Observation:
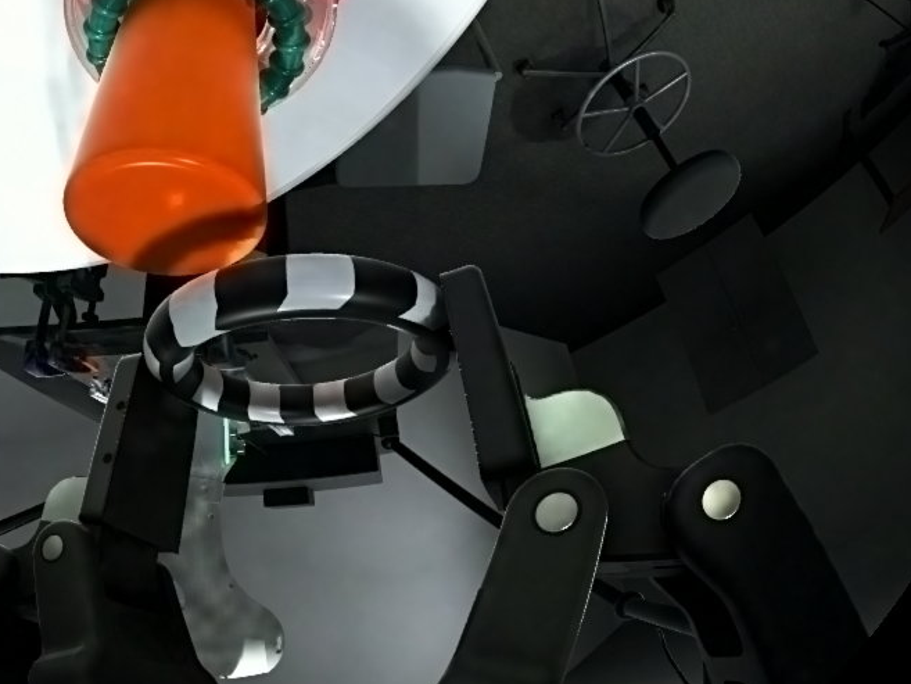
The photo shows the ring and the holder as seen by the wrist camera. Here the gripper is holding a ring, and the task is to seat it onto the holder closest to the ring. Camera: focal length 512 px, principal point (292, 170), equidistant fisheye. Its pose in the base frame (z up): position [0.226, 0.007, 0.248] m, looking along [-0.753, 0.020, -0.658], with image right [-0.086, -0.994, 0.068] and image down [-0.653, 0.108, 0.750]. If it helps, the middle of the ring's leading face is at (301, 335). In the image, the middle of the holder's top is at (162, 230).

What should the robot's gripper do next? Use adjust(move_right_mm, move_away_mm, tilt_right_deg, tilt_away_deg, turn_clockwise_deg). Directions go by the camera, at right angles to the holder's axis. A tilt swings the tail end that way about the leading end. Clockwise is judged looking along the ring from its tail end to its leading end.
adjust(-26.7, -12.0, 2, 5, 0)
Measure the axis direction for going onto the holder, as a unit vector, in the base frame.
[0.00, 0.00, -1.00]
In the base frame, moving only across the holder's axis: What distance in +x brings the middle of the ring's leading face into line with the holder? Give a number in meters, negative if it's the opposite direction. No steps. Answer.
+0.0166
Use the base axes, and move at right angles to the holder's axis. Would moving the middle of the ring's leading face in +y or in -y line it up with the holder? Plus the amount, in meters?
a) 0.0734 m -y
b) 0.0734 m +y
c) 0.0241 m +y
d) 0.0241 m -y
c
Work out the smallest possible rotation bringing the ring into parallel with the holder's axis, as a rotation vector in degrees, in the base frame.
[1, -5, 0]
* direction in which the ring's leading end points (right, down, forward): [-0.04, -0.69, 0.72]
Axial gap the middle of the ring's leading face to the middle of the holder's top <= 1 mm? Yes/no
no
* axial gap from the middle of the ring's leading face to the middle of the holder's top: 0.0166 m
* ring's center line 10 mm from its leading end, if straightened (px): (305, 383)
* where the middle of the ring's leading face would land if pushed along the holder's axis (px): (295, 263)
